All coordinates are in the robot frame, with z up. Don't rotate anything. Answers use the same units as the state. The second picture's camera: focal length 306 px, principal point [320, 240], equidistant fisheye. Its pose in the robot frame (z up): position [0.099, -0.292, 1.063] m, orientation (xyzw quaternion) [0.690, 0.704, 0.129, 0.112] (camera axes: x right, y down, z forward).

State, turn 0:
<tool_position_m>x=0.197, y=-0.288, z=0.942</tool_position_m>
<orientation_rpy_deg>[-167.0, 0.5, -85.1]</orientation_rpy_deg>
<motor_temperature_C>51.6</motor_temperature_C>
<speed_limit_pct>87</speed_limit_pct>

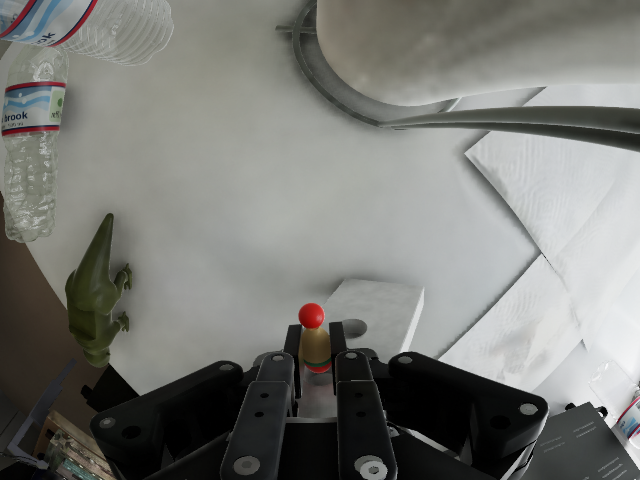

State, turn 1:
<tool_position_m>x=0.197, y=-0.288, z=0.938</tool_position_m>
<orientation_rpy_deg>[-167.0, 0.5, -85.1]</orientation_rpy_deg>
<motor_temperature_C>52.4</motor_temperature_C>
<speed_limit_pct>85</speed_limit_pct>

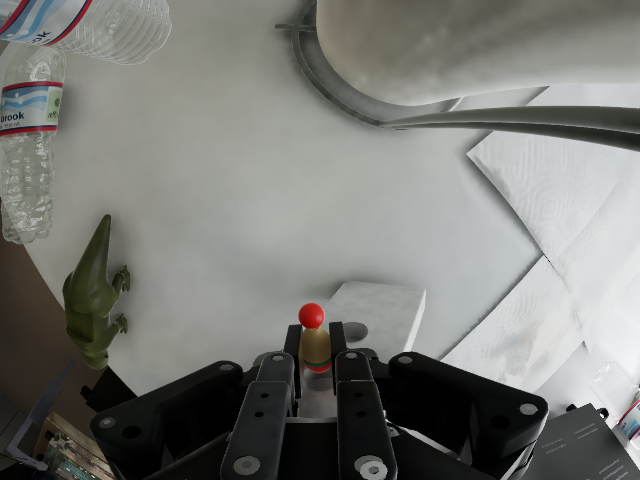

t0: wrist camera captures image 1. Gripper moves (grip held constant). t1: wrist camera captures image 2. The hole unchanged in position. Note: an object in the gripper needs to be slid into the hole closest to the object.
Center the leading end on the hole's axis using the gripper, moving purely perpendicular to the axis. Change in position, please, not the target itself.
x=0.000, y=0.000, z=0.003
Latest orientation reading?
[-167.0, 0.5, -85.1]
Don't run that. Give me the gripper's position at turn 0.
x=0.197, y=-0.288, z=0.942
